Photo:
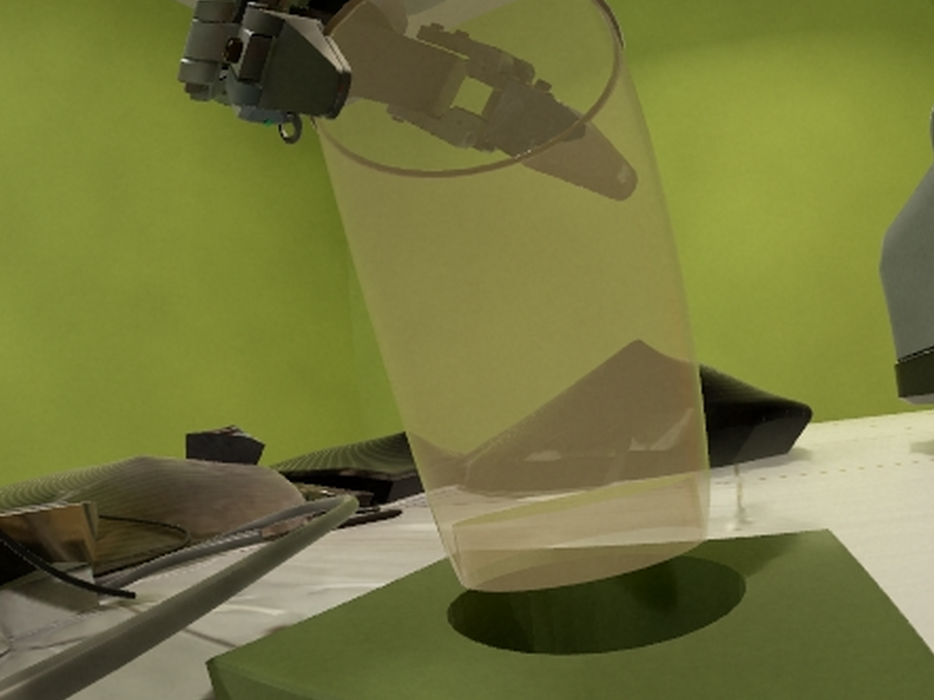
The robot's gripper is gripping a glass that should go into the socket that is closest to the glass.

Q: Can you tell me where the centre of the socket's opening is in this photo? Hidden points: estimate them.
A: (595,591)
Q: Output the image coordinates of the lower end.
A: (584,555)
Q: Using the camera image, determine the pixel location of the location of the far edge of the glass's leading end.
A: (583,538)
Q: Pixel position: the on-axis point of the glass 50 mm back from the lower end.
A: (517,256)
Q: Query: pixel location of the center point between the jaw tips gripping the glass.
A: (523,147)
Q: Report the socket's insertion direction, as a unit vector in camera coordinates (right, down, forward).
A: [0.13, 0.99, 0.02]
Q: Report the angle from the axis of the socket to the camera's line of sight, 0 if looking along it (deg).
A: 72 degrees
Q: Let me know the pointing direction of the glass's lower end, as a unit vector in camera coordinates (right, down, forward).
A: [0.20, 0.98, -0.06]
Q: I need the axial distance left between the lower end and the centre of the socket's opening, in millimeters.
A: 6 mm
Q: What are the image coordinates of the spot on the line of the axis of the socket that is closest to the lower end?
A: (592,554)
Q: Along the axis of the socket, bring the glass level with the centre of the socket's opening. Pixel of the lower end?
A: (587,592)
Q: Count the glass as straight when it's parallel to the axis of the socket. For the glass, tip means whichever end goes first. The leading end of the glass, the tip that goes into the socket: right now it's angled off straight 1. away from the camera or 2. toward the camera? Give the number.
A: 2
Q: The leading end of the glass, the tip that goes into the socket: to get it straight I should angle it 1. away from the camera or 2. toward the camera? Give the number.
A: 1
